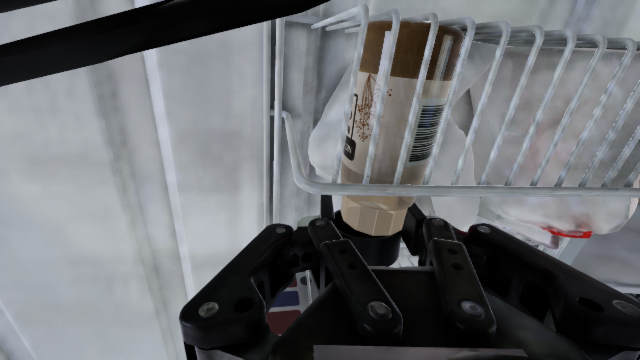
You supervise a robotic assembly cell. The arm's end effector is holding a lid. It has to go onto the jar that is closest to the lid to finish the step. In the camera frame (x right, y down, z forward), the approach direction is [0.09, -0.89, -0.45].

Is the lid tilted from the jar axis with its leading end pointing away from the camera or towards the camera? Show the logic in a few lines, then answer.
Leading end at [365, 220]
20 mm back along its center line: [363, 248]
If it were straight, that would be at [359, 246]
The difference has a component of 2.2 px towards the camera
At about 1.01 px/mm, that's 2.2 / 1.01 = 2.2 mm
Its back end leans asin(2.2 / 20) = 6° that way, so its leading end points away from the camera
Answer: away

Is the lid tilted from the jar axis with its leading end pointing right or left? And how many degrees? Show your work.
Leading end at [365, 220]
20 mm back along its center line: [363, 248]
If it were straight, that would be at [359, 246]
The difference has a component of 4.2 px right
At about 1.59 px/mm, that's 4.2 / 1.59 = 2.6 mm
Its back end leans asin(2.6 / 20) = 7° that way, so its leading end points left
Answer: 7° left

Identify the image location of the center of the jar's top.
[371, 216]

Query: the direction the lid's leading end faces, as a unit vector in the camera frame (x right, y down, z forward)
[0.00, -0.94, -0.33]
